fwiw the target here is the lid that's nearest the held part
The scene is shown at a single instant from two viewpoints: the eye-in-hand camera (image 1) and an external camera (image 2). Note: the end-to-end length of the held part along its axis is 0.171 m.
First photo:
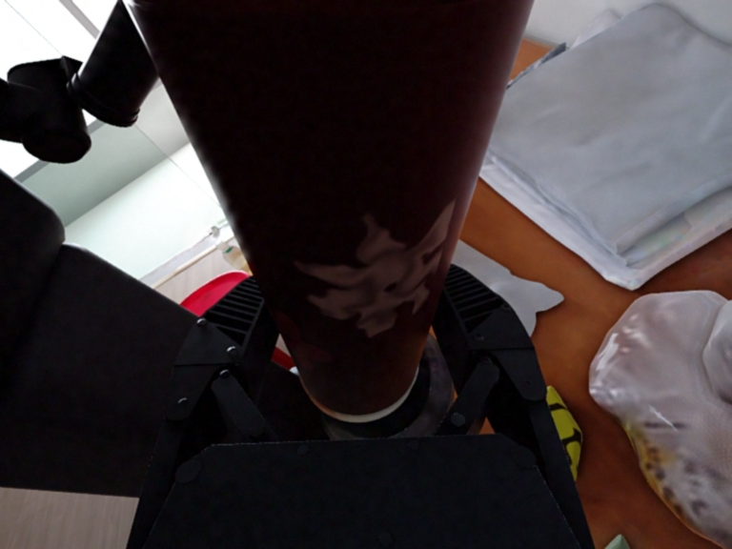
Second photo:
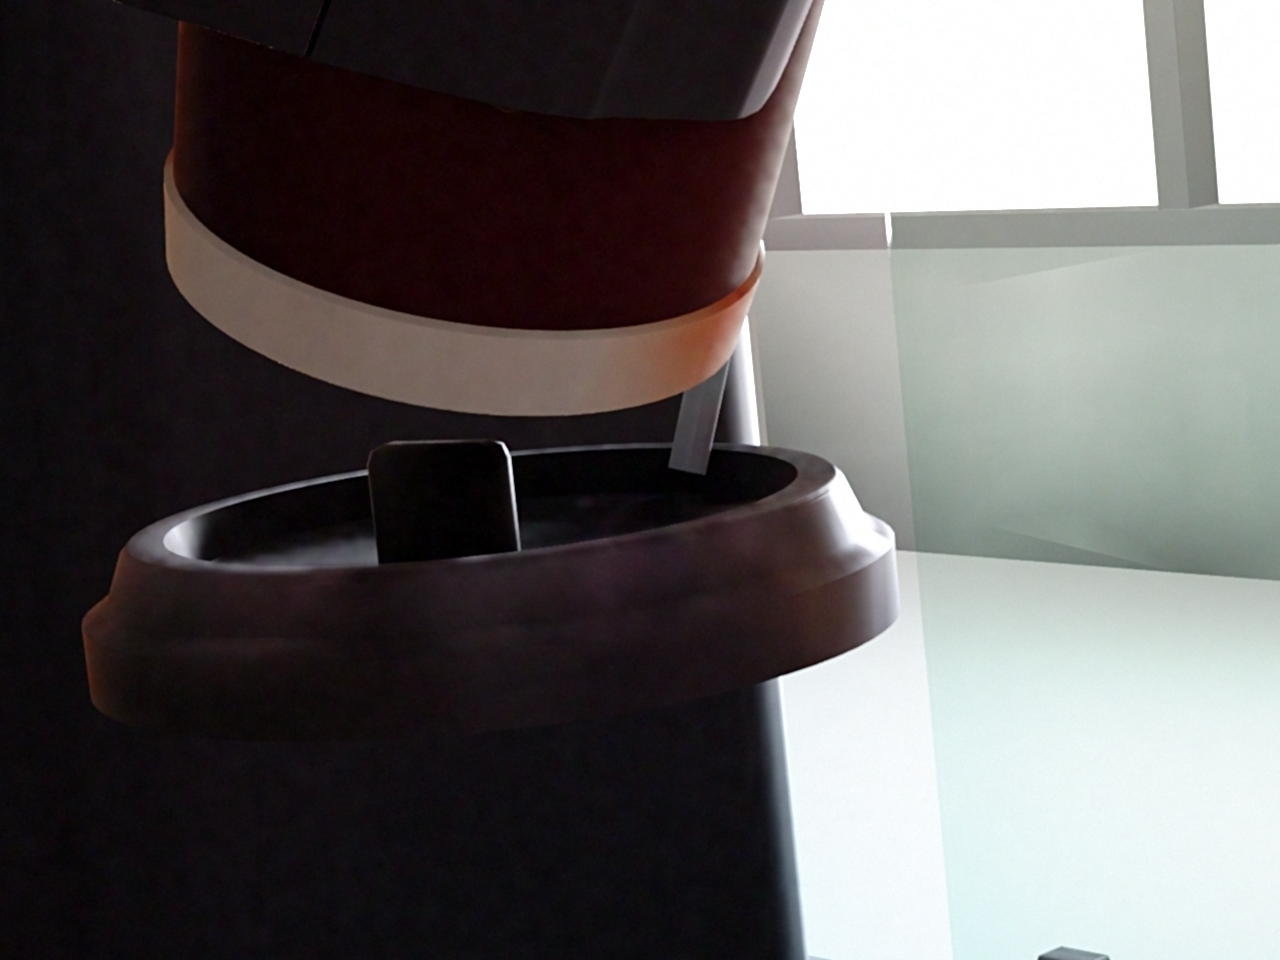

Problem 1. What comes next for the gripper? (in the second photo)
Swing the held part's rear end 14° left and 20° farther from the camera, pivoting on its leading end. Then slide it straight in.
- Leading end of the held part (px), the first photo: [358, 366]
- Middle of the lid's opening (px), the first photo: [375, 378]
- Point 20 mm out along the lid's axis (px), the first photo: [362, 367]
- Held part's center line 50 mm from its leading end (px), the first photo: [355, 312]
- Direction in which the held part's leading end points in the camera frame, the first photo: [0.02, 0.69, 0.73]
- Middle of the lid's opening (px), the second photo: [481, 502]
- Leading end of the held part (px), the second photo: [454, 288]
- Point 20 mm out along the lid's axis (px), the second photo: [462, 325]
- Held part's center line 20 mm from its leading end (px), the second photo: [480, 121]
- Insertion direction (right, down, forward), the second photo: [0.10, 0.98, 0.15]
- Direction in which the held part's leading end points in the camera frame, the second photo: [-0.16, 0.88, 0.45]
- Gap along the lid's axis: 24 mm
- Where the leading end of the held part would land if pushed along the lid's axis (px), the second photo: [478, 502]
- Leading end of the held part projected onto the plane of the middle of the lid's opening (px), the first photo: [375, 379]
